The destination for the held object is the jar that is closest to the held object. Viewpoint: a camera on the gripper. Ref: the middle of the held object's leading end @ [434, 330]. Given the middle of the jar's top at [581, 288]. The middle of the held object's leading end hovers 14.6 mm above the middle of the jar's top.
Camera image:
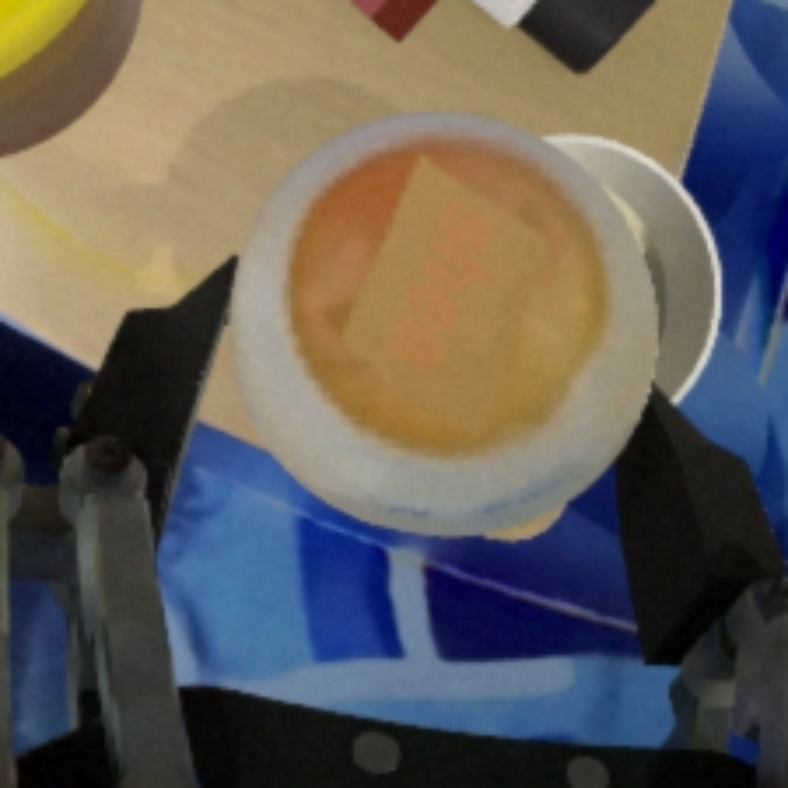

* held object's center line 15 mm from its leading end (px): [457, 314]
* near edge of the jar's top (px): [427, 325]
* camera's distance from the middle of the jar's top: 18.4 cm
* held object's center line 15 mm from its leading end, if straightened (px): [453, 326]
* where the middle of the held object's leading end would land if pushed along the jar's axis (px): [419, 333]
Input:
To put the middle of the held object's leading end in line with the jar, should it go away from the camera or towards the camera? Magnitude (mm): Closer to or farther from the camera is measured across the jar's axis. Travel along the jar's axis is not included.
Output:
away, 33 mm
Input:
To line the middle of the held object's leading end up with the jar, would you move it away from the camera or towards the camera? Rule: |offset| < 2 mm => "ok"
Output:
away
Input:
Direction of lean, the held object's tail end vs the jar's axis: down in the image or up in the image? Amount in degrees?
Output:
up, 7°
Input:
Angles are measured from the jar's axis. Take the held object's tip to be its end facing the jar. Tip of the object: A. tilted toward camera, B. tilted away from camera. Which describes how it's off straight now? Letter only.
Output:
A
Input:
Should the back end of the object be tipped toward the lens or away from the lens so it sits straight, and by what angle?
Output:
Toward the lens, 4°
